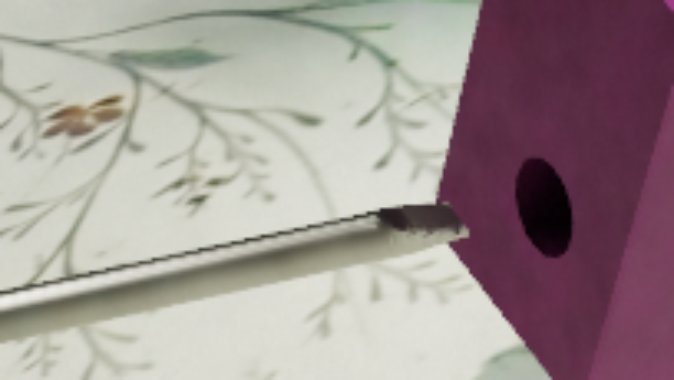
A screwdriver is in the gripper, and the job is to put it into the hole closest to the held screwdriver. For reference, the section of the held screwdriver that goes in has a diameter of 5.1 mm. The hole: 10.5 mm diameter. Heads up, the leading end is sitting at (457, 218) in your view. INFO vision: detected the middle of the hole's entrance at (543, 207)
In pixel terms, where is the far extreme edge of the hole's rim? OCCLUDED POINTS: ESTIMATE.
(518, 213)
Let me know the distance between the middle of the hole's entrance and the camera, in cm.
28.7 cm
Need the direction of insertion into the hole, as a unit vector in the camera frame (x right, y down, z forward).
[0.88, -0.17, 0.45]
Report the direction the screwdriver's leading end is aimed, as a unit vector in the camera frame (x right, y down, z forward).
[0.89, -0.15, 0.43]
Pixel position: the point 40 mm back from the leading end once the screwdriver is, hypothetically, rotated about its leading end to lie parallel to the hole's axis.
(86, 309)
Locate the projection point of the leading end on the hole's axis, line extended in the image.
(446, 231)
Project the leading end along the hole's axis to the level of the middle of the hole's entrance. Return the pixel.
(555, 194)
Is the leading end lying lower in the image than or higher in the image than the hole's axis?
Higher
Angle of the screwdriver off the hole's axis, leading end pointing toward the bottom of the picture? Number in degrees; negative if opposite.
1
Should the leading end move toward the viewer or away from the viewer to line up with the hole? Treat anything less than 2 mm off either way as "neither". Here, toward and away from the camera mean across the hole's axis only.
Away
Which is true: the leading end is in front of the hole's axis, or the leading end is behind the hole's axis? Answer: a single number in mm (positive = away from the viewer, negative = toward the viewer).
-2.9
